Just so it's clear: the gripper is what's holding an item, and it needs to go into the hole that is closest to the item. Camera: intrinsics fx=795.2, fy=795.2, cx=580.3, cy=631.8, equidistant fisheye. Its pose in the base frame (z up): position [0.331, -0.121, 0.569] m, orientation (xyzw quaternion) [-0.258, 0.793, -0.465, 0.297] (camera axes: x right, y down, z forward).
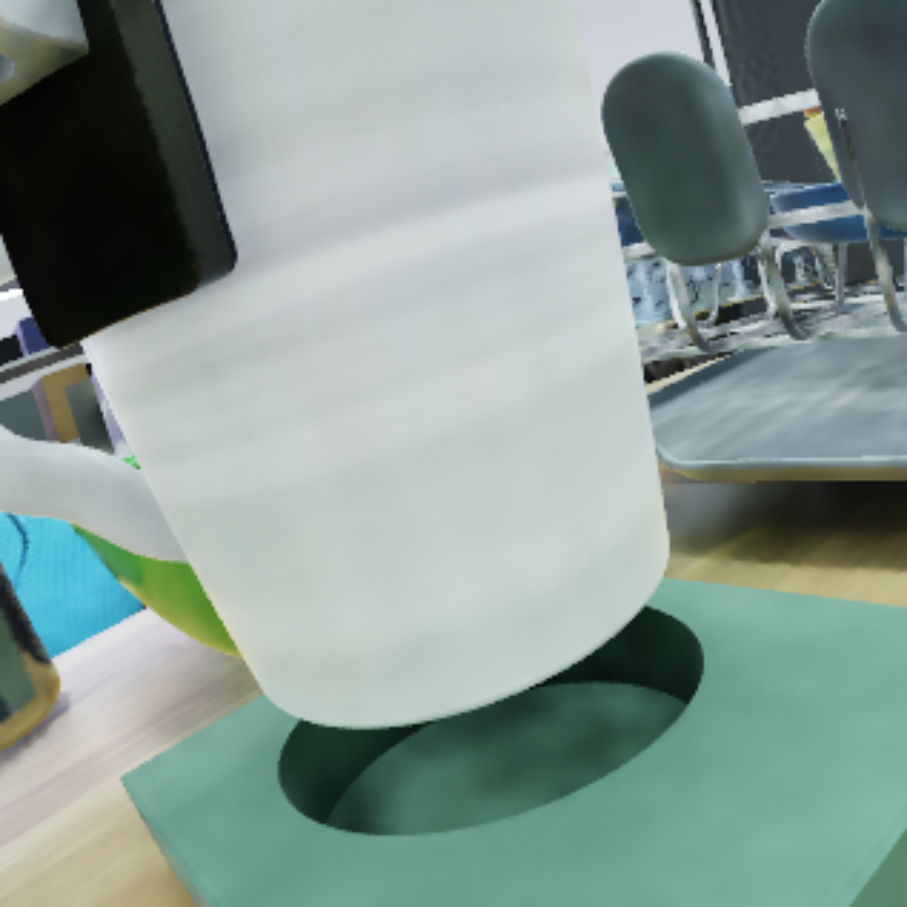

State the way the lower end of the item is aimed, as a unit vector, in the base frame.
[0.09, -0.10, -0.99]
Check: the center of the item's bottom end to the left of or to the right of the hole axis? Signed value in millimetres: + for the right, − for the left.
0.9
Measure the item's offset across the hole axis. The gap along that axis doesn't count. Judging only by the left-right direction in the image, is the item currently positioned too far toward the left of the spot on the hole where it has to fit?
No
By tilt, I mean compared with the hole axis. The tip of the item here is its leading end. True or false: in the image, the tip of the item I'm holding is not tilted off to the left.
True
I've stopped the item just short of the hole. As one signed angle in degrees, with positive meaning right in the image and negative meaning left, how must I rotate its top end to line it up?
2°
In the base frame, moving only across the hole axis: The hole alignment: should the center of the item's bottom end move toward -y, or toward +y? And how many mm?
2.3 mm +y
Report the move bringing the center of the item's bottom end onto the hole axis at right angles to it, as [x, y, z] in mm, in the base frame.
[-2.0, 2.3, 0.0]
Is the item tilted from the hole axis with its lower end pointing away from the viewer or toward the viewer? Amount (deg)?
8° away
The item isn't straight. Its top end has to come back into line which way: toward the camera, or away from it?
away
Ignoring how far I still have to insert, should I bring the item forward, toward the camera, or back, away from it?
I should bring it forward.
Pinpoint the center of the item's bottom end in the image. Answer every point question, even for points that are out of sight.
(458, 594)
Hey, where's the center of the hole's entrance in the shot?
(483, 694)
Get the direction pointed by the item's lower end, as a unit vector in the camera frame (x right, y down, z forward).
[0.24, 0.83, 0.51]
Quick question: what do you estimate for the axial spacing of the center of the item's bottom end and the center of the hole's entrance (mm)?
15.7
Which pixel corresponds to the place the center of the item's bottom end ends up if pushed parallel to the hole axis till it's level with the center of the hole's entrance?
(487, 684)
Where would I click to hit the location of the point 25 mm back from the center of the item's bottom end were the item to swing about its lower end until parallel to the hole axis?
(409, 433)
